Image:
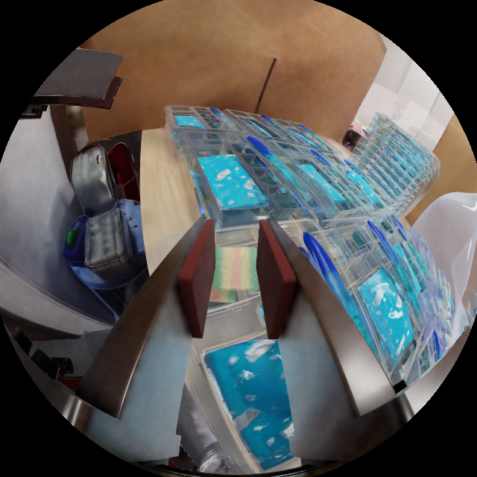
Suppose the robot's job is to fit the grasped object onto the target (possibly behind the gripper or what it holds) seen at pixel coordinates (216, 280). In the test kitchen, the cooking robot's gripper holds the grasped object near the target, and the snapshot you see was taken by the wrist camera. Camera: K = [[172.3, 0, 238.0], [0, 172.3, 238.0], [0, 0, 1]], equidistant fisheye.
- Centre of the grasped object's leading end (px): [235, 268]
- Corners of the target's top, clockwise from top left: [199, 259], [236, 265], [235, 302], [194, 298]
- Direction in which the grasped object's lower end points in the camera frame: [-0.04, 0.54, 0.84]
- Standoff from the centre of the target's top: 10.6 mm
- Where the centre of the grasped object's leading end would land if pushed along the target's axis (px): [231, 277]

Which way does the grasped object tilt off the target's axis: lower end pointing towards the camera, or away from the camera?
Away

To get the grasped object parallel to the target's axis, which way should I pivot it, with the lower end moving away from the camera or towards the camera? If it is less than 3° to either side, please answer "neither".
Towards

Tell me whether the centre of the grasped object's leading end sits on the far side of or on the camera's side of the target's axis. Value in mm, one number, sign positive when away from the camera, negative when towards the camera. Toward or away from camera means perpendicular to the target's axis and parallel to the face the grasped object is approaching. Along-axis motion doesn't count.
5.2

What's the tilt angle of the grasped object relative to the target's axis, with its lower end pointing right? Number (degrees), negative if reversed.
10

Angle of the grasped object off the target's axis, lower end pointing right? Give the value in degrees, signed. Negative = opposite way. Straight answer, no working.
10
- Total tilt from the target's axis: 12°
